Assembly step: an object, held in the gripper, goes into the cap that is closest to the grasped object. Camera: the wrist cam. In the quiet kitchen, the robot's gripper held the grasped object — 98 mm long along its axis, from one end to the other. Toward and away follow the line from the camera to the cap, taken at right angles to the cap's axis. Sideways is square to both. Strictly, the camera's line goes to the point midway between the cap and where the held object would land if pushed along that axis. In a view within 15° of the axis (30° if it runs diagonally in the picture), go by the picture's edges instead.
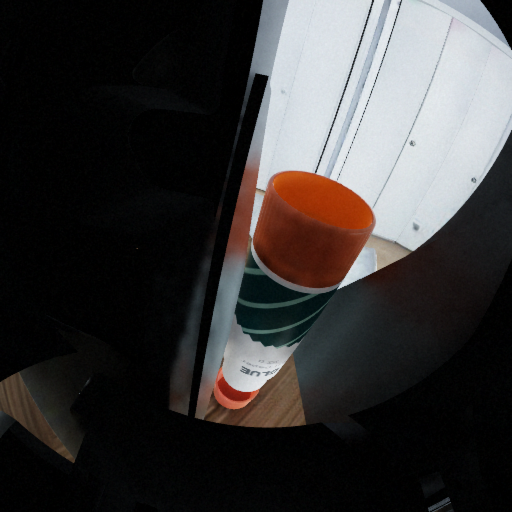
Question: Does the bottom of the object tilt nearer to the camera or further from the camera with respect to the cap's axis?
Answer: nearer
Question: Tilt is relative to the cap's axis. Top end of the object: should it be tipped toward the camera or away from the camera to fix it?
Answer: toward
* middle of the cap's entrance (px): (238, 381)
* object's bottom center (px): (245, 370)
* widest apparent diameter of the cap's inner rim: 41 px
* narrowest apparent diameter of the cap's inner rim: 37 px
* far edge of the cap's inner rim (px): (247, 365)
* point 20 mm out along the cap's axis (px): (243, 371)
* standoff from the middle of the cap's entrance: 23.6 mm
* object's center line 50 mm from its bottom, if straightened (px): (270, 324)
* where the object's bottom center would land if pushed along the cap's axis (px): (238, 382)
